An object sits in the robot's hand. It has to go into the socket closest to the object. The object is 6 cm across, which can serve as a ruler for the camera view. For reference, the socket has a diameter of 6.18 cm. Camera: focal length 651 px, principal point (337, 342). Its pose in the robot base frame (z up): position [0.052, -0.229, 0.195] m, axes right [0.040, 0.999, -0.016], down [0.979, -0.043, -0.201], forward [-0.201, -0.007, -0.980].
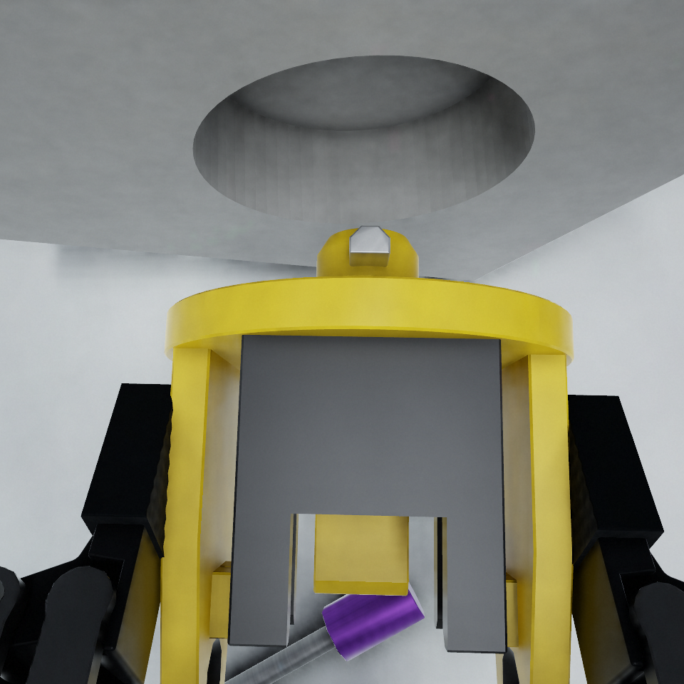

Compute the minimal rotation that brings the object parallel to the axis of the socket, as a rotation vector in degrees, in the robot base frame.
[0, -2, 4]
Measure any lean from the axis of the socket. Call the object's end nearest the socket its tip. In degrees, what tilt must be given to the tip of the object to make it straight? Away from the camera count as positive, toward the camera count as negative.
+2°
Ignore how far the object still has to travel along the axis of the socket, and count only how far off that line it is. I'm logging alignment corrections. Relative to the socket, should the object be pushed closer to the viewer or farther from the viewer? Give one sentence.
It should be pushed farther from the viewer.
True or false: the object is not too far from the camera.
True
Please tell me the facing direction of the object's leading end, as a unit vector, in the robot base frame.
[-1.00, 0.06, 0.03]
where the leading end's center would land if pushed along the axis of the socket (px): (361, 119)
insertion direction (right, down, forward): [-0.04, -0.98, 0.20]
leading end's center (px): (367, 240)
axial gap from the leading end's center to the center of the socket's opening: 21.0 mm
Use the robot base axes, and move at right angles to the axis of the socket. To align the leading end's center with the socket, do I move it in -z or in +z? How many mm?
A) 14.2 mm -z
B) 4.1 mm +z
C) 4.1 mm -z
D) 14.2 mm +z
A
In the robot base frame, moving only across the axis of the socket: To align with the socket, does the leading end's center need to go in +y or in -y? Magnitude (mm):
+y, 0.5 mm
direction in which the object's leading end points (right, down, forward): [0.02, -0.99, 0.17]
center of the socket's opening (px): (362, 160)
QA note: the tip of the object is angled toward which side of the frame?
Right
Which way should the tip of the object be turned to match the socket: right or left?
Left
